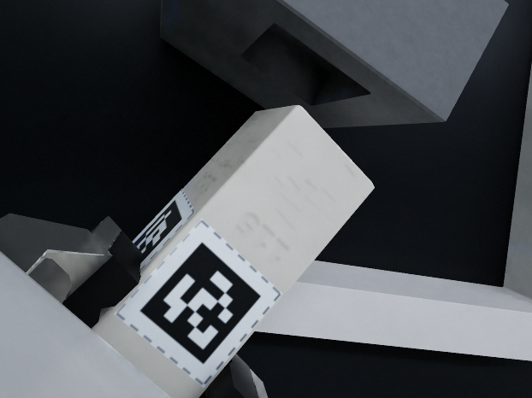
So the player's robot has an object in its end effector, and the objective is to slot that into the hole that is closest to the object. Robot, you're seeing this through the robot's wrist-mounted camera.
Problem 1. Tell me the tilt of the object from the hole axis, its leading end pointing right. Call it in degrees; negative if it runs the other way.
+11

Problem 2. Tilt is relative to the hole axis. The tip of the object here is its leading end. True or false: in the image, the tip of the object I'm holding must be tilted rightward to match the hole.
False

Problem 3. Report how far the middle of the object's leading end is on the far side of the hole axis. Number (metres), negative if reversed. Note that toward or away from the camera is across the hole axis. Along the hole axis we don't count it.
+0.0031

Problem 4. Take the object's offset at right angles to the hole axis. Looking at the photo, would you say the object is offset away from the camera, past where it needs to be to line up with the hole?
Yes

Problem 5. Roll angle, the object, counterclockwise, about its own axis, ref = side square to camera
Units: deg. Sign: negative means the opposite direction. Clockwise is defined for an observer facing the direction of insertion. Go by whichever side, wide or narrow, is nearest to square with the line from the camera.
-24

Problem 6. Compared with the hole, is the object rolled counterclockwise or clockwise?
clockwise

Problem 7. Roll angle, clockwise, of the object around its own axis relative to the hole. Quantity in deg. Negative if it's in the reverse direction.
+2

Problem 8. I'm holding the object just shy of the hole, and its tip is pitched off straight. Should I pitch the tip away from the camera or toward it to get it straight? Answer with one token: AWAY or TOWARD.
TOWARD

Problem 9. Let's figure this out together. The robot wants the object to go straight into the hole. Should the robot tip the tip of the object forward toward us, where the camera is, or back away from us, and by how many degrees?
Forward toward us, 4 degrees.

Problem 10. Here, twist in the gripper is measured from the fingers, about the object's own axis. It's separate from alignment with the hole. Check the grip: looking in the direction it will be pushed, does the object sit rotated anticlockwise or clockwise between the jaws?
It sits rotated clockwise between the jaws.

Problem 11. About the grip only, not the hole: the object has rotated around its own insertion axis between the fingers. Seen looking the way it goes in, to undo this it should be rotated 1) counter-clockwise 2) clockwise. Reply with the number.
1

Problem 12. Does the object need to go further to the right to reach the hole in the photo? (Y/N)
N

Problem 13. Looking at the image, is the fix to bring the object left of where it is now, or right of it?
The fix is to bring it left.
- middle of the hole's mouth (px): [296, 72]
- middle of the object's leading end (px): [308, 142]
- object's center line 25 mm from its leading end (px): [251, 206]
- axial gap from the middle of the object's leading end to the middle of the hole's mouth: 0.0165 m
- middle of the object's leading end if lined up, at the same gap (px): [268, 117]
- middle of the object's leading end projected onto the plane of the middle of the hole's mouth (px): [335, 96]
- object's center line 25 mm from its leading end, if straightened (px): [265, 216]
